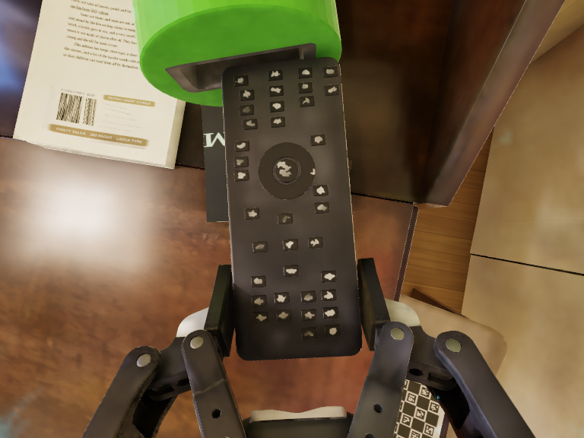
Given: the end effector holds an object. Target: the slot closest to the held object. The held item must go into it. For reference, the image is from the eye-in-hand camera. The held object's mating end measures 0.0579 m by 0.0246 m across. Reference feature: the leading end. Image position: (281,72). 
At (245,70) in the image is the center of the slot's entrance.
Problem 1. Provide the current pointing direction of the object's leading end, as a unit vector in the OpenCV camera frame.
[-0.07, -0.99, 0.07]
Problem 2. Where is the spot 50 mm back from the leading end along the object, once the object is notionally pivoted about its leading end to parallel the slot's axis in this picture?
(294,168)
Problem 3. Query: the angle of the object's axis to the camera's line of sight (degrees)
62 deg
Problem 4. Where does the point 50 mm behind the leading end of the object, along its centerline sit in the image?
(287,168)
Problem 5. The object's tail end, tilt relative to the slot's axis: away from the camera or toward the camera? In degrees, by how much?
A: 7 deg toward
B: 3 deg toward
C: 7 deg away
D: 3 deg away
B
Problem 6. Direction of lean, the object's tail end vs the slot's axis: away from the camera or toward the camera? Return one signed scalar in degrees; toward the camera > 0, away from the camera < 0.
+3
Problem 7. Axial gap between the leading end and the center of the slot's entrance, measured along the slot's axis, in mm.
2 mm
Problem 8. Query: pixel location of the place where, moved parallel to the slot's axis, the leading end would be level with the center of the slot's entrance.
(280,67)
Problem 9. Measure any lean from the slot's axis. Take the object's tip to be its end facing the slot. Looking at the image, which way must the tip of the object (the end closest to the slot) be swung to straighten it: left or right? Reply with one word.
left
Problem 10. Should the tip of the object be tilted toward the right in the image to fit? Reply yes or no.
no
